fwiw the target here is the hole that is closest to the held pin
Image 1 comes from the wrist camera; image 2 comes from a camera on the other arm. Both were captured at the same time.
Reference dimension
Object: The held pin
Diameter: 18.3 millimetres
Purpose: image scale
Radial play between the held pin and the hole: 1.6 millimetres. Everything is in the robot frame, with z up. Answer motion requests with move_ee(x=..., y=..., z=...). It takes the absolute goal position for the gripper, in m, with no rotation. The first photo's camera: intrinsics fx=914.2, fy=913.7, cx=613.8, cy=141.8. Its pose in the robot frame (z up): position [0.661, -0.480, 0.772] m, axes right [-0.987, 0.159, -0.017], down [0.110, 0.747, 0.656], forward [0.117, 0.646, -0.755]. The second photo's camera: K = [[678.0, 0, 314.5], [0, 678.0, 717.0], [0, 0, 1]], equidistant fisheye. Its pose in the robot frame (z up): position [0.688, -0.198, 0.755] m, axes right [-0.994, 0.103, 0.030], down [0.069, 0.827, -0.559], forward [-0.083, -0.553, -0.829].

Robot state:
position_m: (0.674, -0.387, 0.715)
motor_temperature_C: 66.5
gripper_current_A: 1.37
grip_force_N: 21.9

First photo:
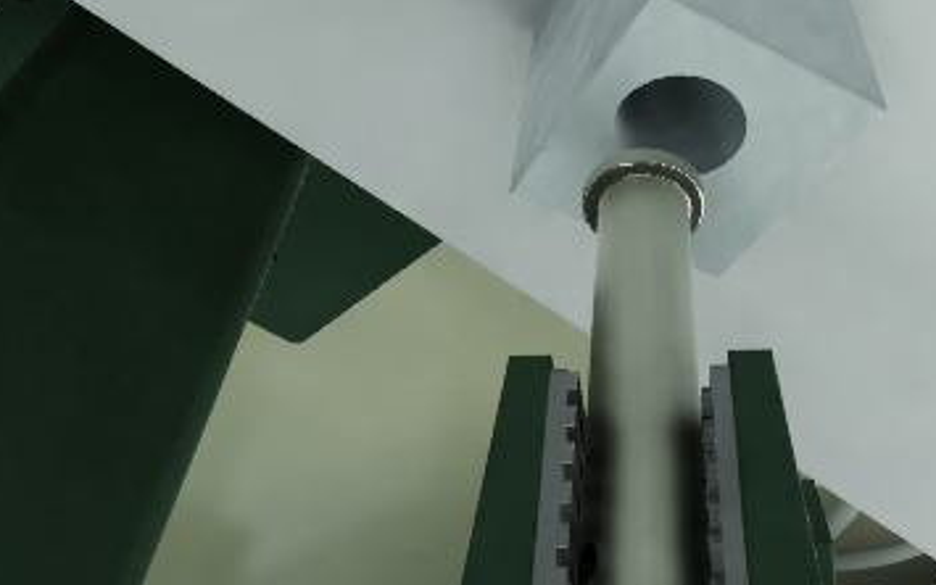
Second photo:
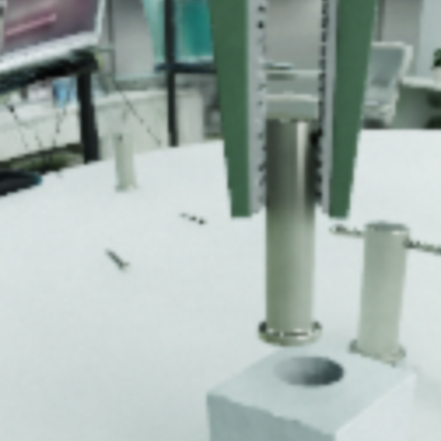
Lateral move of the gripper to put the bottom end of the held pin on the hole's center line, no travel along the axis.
move_ee(x=0.668, y=-0.388, z=0.715)
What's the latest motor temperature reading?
66.5 C
